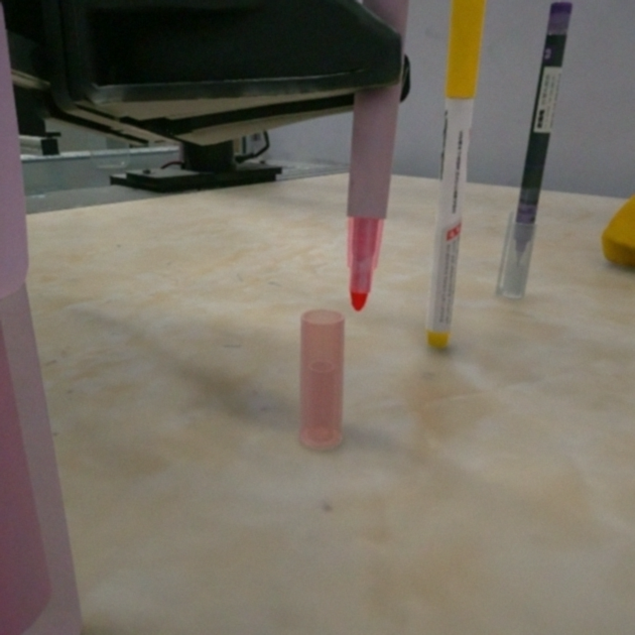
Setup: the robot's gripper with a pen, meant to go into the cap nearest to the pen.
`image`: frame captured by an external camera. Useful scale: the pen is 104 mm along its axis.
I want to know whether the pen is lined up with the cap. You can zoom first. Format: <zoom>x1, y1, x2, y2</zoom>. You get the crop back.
<zoom>270, 170, 440, 340</zoom>
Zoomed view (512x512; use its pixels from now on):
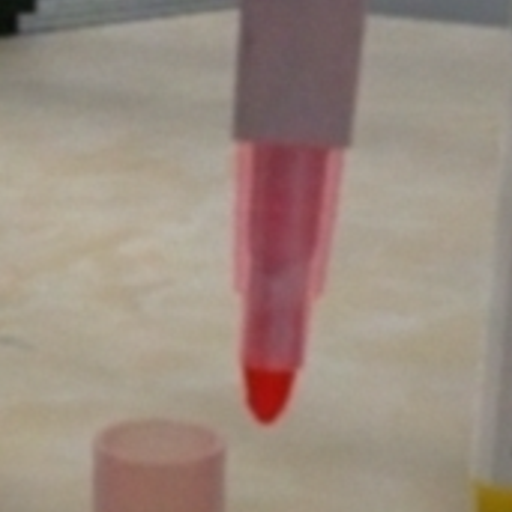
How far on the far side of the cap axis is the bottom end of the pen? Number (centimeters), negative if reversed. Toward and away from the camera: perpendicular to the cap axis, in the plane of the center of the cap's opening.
-0.05
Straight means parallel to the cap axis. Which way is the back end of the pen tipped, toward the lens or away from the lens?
Away from the lens
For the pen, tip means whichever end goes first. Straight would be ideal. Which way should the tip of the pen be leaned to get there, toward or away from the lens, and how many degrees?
Away from the lens, 12°
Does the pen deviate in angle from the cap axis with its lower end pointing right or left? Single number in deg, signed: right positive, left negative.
-3
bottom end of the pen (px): (265, 425)
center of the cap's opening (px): (160, 439)
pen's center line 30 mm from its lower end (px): (294, 103)
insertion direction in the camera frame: [-0.01, 0.94, 0.35]
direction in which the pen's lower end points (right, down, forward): [-0.08, 0.99, 0.15]
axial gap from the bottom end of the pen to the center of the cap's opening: 0.19 cm
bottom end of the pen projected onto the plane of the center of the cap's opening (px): (264, 444)
